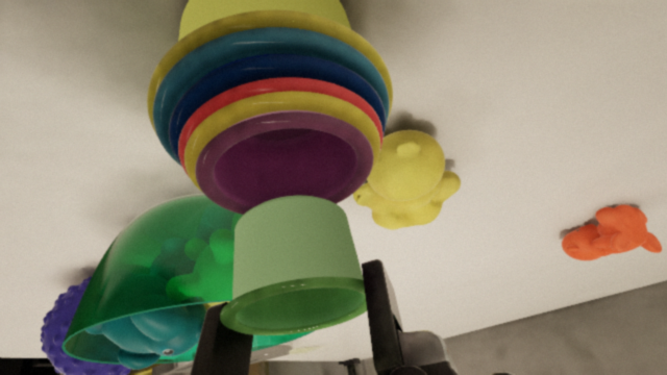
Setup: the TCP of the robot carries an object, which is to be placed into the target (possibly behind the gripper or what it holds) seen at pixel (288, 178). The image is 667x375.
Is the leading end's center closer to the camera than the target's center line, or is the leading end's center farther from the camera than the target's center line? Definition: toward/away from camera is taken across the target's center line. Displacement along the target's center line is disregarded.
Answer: Farther

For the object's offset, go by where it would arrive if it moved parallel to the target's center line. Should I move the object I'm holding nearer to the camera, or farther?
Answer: I should move it nearer.

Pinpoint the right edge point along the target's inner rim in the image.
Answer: (360, 169)

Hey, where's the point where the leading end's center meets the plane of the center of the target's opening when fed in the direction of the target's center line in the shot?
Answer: (291, 219)

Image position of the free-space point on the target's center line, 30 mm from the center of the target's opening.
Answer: (299, 262)

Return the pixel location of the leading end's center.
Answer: (291, 222)

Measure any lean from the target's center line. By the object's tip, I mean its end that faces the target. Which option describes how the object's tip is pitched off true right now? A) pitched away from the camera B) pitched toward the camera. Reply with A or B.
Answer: A

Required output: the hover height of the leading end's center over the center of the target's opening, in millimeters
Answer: 1.6

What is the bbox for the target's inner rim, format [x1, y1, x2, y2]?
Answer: [212, 130, 360, 213]

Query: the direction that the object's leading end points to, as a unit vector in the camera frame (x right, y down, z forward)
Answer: [-0.16, -0.81, 0.56]

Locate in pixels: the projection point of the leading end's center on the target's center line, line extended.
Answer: (289, 182)

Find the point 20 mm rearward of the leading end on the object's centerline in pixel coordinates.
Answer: (297, 269)

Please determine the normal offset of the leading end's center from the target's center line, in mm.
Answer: 30.1
